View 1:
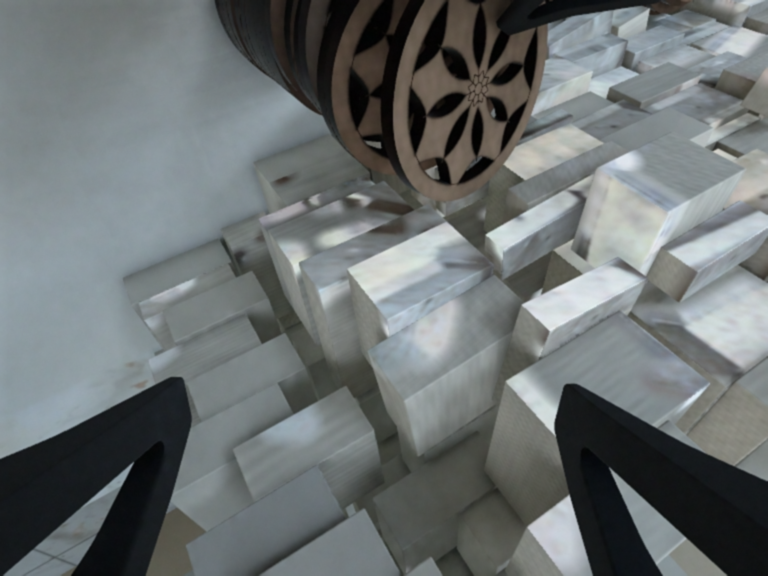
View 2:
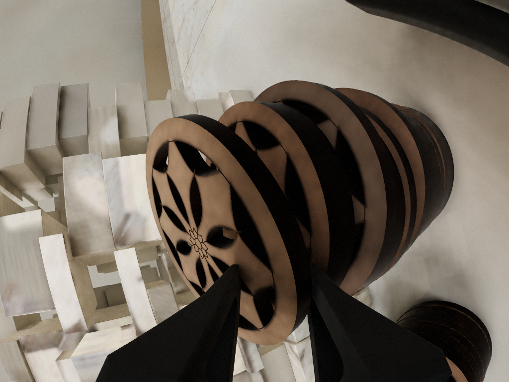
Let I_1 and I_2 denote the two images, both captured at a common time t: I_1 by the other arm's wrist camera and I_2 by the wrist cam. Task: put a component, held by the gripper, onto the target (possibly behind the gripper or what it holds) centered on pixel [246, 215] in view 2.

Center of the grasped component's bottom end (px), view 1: (465, 85)
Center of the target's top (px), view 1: (430, 75)
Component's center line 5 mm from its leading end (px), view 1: (472, 87)
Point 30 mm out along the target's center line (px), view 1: (460, 94)
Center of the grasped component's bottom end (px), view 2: (212, 236)
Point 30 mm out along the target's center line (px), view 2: (200, 225)
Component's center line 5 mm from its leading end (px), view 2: (205, 240)
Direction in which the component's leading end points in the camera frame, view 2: [0.72, -0.32, 0.62]
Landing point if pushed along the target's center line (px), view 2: (250, 227)
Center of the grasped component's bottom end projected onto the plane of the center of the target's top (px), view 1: (440, 70)
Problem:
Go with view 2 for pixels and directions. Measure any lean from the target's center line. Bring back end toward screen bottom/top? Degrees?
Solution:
Toward screen top, 12°
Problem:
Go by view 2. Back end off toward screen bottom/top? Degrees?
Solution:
Toward screen bottom, 12°
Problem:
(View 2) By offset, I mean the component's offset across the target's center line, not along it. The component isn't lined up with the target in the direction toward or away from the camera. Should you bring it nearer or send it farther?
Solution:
Farther
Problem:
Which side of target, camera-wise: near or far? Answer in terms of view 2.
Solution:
Near.
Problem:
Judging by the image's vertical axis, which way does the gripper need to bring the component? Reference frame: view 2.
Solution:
Up
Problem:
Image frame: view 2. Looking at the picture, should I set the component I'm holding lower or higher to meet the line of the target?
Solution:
higher
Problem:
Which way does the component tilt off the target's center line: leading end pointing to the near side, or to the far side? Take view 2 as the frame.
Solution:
Far side
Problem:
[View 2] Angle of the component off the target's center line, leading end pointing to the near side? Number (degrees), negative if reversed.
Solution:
-7
